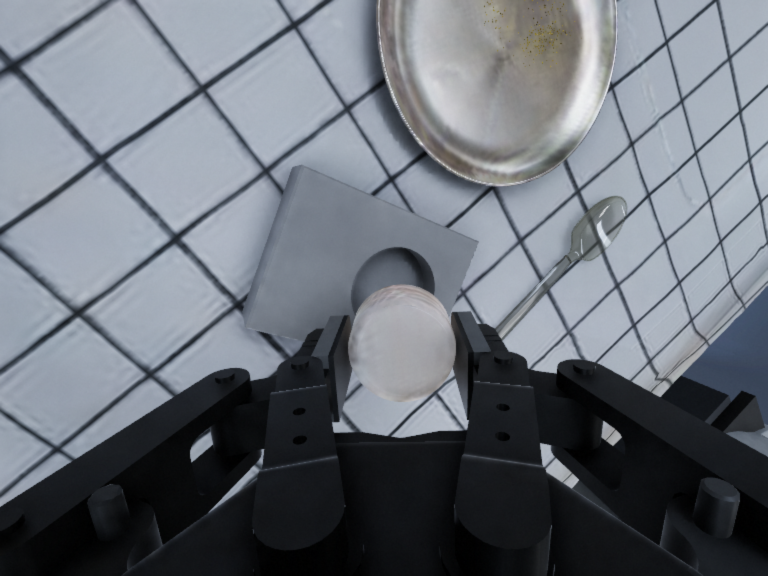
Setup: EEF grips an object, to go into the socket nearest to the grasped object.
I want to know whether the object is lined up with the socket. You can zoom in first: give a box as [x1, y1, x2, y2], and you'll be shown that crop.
[260, 220, 470, 430]
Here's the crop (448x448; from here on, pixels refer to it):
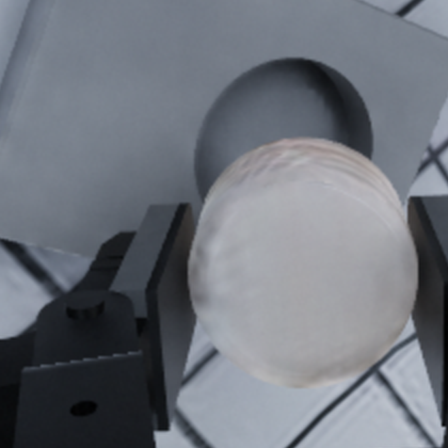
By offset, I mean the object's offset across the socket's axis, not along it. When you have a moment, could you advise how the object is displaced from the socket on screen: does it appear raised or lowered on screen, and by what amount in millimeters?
Lowered, 6.9 mm
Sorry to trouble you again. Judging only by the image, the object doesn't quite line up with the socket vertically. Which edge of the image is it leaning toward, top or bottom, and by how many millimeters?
Bottom, 6.9 mm
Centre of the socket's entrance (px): [287, 157]
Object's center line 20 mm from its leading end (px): [302, 290]
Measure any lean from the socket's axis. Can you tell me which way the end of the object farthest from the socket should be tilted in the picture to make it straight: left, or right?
Right
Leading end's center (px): [301, 240]
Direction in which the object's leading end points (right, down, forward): [0.04, -0.30, 0.95]
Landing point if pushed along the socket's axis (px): [243, 192]
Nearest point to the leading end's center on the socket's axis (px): [352, 197]
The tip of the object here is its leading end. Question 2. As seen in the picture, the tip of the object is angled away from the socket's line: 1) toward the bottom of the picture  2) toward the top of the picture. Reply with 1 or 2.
2
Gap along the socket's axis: 31.0 mm
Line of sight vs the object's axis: 24 deg
